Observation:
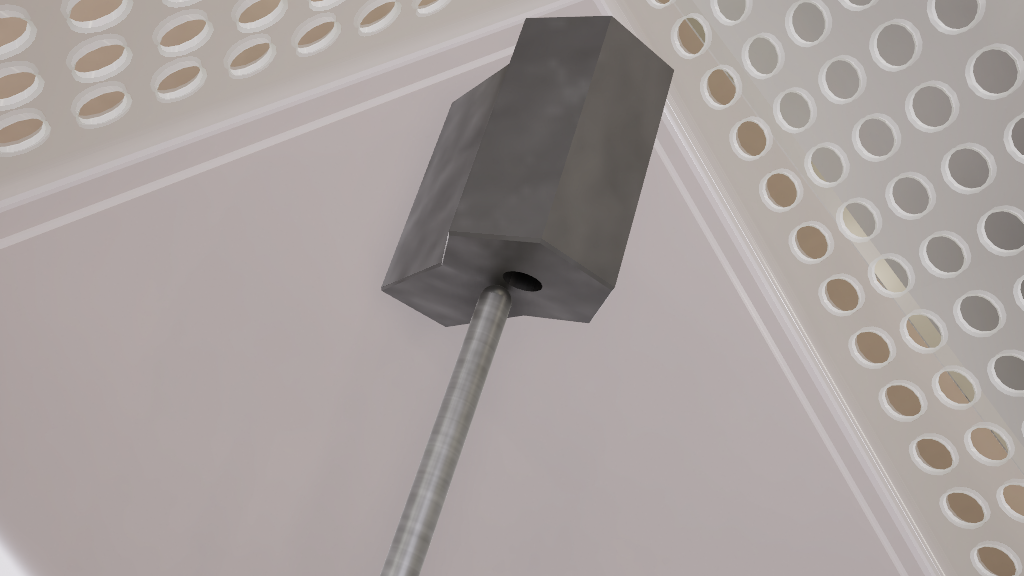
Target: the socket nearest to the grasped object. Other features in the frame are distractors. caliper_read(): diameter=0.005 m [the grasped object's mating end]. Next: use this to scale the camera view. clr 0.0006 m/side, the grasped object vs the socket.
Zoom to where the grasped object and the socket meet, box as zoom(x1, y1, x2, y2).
zoom(390, 260, 590, 460)
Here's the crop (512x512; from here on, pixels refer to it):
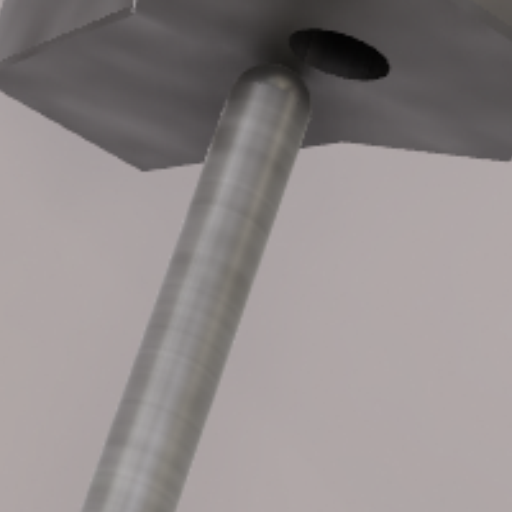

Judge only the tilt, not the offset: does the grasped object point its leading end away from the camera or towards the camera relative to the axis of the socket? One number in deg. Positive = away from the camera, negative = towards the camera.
0

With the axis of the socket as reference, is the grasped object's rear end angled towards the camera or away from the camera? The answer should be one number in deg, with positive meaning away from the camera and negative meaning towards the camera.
0

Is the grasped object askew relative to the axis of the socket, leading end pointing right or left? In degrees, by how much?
1° right

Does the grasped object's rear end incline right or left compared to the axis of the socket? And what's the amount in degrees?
1° left

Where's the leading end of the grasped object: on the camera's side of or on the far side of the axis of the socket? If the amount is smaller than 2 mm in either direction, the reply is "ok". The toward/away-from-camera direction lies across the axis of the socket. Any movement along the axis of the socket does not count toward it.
far side

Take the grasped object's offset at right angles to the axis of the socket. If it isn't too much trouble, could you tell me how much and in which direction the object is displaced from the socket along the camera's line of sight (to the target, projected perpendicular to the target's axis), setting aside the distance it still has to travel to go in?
4.3 mm away from the camera

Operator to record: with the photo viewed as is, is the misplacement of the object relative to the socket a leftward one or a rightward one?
Leftward

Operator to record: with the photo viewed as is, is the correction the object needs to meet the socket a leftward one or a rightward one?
Rightward
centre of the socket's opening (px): [339, 55]
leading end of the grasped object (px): [282, 69]
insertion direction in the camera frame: [0.28, -0.88, 0.39]
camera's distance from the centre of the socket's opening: 14.0 cm
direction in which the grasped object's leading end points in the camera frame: [0.30, -0.87, 0.40]
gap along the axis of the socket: 0.1 mm
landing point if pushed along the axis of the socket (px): [282, 67]
